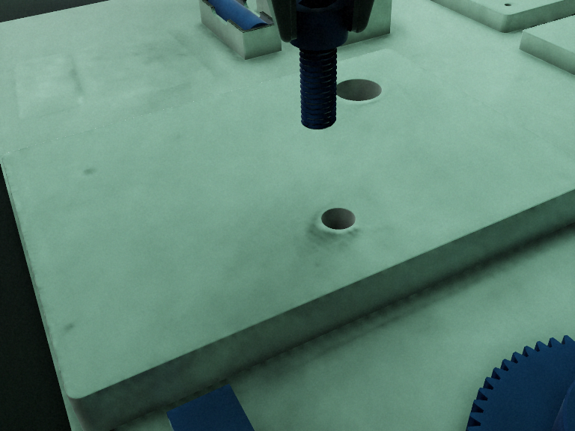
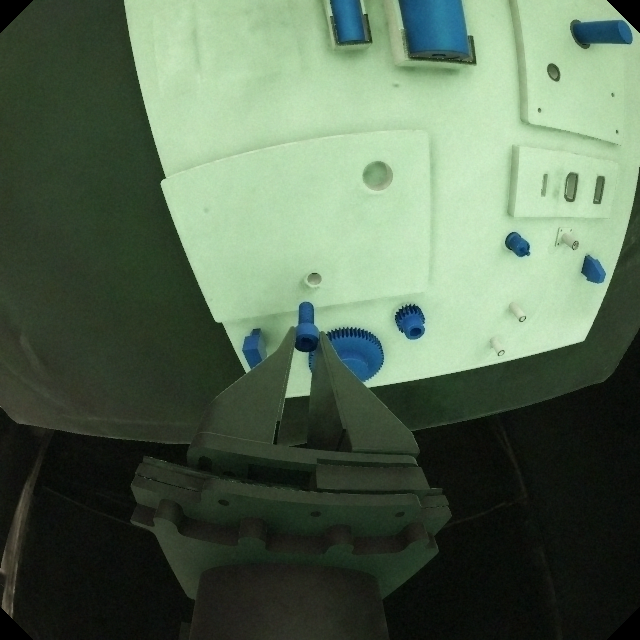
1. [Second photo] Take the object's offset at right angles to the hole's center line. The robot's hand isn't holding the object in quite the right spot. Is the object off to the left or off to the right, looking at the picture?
It's off to the left.

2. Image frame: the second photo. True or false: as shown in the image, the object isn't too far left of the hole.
False

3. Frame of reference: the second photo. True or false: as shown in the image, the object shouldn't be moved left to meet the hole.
True
